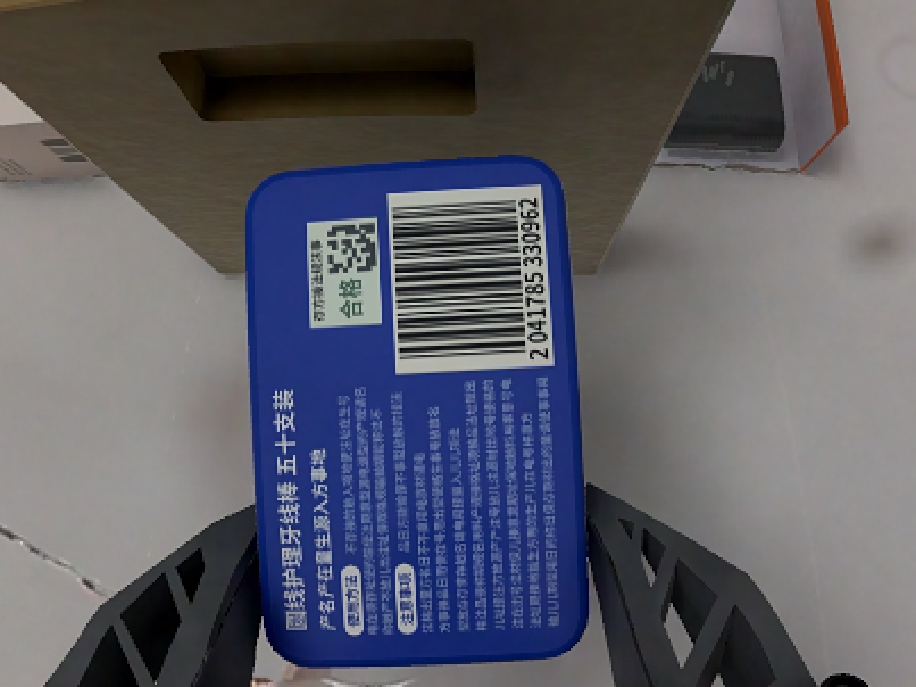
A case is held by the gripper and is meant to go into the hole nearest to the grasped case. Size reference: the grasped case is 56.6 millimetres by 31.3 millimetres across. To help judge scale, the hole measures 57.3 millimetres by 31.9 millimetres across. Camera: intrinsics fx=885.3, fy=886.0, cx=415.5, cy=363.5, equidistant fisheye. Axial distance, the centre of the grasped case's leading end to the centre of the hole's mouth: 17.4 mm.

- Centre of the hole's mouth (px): [323, 82]
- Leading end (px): [406, 180]
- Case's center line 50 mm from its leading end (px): [420, 448]
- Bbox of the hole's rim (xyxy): [152, 38, 476, 122]
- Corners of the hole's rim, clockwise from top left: [152, 52], [475, 38], [476, 115], [203, 122]
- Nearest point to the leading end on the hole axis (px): [318, 168]
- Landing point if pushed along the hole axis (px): [408, 97]
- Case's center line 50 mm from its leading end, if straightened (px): [400, 448]

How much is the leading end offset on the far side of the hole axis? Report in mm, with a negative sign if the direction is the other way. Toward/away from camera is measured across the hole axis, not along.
5.0

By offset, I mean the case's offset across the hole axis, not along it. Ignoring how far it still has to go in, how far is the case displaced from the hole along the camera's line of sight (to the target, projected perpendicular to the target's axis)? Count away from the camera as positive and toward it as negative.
+5.0 mm

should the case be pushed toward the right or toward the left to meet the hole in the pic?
toward the left

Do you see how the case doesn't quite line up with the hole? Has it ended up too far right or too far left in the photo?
It's ended up too far right.

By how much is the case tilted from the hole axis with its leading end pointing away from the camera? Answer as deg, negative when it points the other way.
-4

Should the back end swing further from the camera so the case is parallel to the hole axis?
No

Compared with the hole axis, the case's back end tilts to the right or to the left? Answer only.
Right

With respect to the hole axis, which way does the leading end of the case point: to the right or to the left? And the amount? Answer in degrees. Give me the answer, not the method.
Left, 4°

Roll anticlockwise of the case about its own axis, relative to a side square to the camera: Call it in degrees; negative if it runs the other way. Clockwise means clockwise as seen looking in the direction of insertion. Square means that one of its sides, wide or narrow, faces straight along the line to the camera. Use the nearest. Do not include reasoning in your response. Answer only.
3
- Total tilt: 6°
